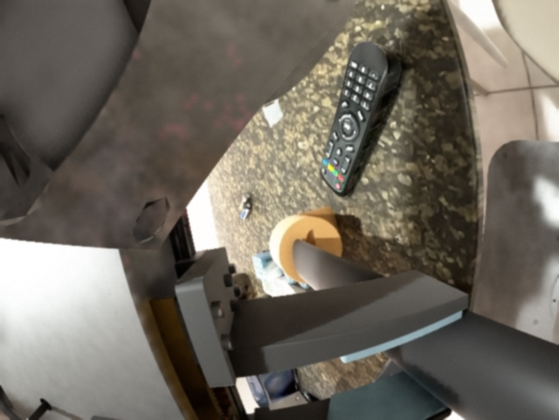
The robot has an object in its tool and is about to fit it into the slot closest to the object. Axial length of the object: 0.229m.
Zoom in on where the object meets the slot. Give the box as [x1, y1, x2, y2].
[250, 200, 370, 320]
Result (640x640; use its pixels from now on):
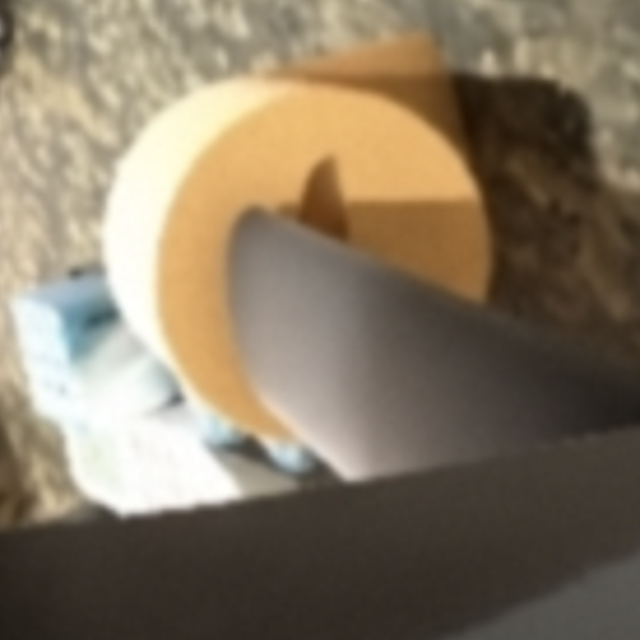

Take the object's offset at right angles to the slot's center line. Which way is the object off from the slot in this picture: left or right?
left

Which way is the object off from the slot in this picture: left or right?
left

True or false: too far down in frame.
True

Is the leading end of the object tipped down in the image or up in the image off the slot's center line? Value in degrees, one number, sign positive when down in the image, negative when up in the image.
0

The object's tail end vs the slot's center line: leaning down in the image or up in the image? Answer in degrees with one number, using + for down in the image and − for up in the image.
0
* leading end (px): (252,317)
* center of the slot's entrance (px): (328,270)
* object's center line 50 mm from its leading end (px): (348,390)
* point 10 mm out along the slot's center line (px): (347,280)
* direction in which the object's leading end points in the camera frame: [-0.20, -0.02, 0.98]
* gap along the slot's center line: 2.3 mm
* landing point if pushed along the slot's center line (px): (248,315)
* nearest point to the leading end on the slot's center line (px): (332,272)
